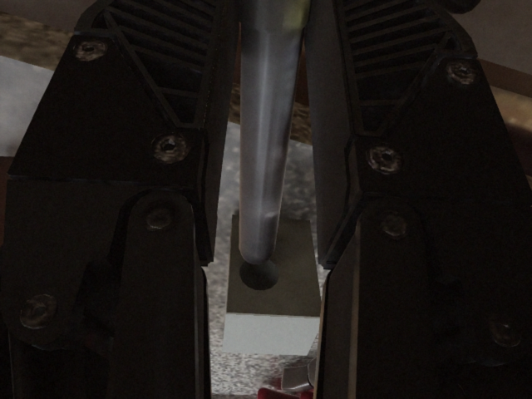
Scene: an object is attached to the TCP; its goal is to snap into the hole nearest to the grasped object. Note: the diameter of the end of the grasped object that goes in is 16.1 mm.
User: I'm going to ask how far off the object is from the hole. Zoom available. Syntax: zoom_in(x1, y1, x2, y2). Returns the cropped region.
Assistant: zoom_in(140, 120, 330, 310)
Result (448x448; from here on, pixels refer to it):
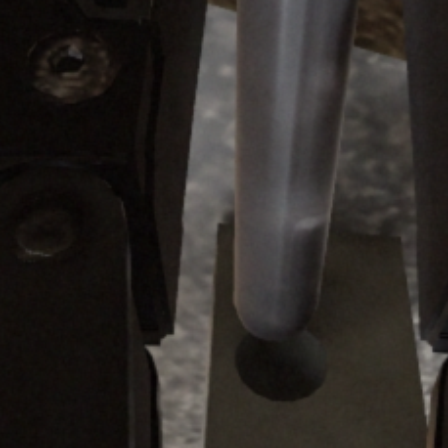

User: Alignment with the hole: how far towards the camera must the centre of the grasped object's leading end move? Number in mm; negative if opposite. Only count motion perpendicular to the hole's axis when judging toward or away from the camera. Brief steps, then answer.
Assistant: Leading end at (275, 311), hole at (281, 360)
Gap along the axis ≈ 6.5 mm
Pushed straight in, it lands at (271, 332)
Its miss has a component of 26.1 px farther from the camera
Scale that way ≈ 4.23 px/mm
Offset = 26.1 / 4.23 = 6.2 mm
Final answer: 6.2

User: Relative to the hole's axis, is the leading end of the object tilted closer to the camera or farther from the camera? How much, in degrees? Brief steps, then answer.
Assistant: If it were straight, the object would be seen about 39° from end-on
It's seen about 38° from end-on
Its rear end leans 39 - 38 = 1° closer to the camera, so its leading end points farther from the camera
Final answer: farther, 1 degree
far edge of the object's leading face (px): (281, 281)
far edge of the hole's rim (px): (288, 323)
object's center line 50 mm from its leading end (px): (290, 106)
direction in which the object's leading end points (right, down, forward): [-0.06, 0.71, 0.70]
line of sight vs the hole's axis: 36 degrees
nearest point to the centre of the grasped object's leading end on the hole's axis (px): (285, 340)
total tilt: 4 degrees
